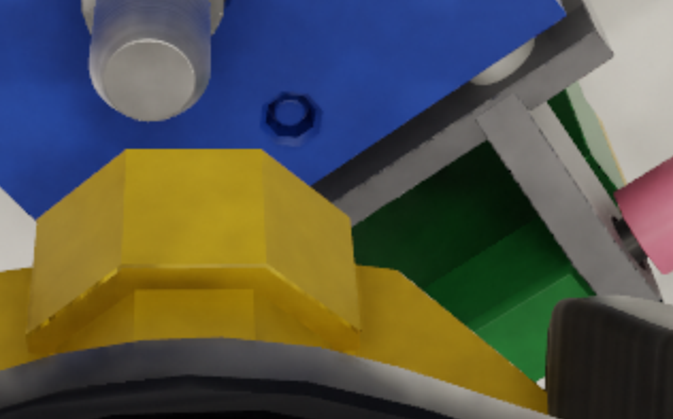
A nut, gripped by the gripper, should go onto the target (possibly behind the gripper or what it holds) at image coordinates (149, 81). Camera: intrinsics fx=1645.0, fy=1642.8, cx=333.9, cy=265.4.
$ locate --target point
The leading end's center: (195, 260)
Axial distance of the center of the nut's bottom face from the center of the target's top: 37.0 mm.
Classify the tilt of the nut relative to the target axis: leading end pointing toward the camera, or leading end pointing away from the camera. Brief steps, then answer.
If it were straight, the nut would be seen about 35° from end-on
It's seen about 45° from end-on
Its tail end leans 45 - 35 = 10° away from the camera, so its leading end points toward the camera
Answer: Toward
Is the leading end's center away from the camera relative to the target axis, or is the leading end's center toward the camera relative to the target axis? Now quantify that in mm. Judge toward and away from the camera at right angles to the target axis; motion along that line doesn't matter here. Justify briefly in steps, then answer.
Leading end at (195, 260), target at (149, 81)
Gap along the axis ≈ 37.0 mm
Pushed straight on, it lands at (195, 99)
Its miss has a component of 16.1 px away from the camera
Scale that way ≈ 6.76 px/mm
Offset = 16.1 / 6.76 = 2.4 mm
Answer: 2.4 mm away
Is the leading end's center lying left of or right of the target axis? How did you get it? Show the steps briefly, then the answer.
Leading end at (195, 260), target at (149, 81)
Gap along the axis ≈ 37.0 mm
Pushed straight on, it lands at (195, 99)
Its miss has a component of 45.7 px right
Scale that way ≈ 7.72 px/mm
Offset = 45.7 / 7.72 = 5.9 mm
Answer: Right
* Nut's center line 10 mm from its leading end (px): (195, 325)
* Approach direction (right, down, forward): [-0.07, -0.57, 0.82]
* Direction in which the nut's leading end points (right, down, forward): [-0.06, -0.71, 0.71]
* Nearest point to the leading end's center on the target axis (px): (142, 241)
